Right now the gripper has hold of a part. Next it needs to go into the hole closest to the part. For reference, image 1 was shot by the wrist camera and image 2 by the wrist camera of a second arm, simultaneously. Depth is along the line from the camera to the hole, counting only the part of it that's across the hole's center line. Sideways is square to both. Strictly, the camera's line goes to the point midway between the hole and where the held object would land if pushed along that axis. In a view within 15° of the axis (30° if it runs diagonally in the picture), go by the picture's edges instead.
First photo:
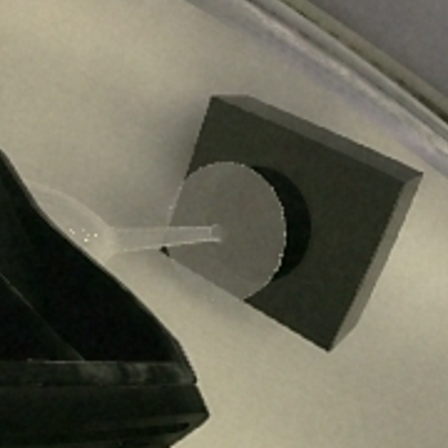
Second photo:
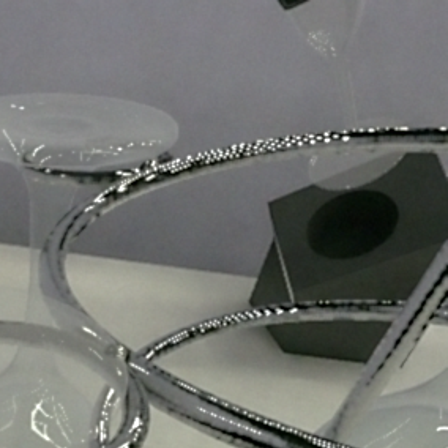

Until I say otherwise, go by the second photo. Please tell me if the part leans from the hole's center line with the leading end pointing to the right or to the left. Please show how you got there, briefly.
Leading end at [357, 154]
50 mm back along its center line: [345, 92]
If it were straight, that would be at [354, 94]
The difference has a component of 9.9 px to the left
At about 2.05 px/mm, that's 9.9 / 2.05 = 4.8 mm
Its rear end leans asin(4.8 / 50) = 6° that way, so its leading end points to the right
Answer: Right

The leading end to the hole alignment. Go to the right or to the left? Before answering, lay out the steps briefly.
Leading end at [357, 154], hole at [350, 224]
Gap along the axis ≈ 54.5 mm
Pushed straight in, it lands at [358, 209]
Its miss has a component of 9.2 px to the right
Scale that way ≈ 1.67 px/mm
Offset = 9.2 / 1.67 = 5.5 mm
Answer: Left

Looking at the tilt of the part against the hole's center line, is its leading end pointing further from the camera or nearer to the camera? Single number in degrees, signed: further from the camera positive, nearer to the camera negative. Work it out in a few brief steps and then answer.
If it were straight, the part would be seen about 42° from end-on
It's seen about 47° from end-on
Its rear end leans 47 - 42 = 5° further from the camera, so its leading end points nearer to the camera
Answer: -5

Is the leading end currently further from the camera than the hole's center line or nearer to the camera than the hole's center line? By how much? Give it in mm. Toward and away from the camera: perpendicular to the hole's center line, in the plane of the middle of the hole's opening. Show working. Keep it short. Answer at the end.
The second photo: leading end at [357, 154], hole at [350, 224]
The first photo: leading end at [223, 232], hole at [256, 224]
Let g be the gap along the axis, d the offset away from the second photo's camera, and s the offset to the right in the second photo
s ≈ 5.5 mm
In the second photo it looks 42.4 mm out along the axis: 0.61 g + 0.79 d - 0.01 s = 42.4
In the first photo it looks 13.7 mm out along the axis: 0.46 g - 0.74 d - 0.5 s = 13.7
Solving: g = 54.5 mm, d = 11.7 mm
Answer: Further, 11.7 mm

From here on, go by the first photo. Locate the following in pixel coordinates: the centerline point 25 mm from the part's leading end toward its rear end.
[191, 234]

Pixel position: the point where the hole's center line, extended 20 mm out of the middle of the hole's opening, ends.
[238, 231]

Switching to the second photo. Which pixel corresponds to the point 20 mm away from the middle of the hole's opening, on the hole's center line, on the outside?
[349, 206]

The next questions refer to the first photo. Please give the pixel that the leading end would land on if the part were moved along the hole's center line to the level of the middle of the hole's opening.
[276, 212]
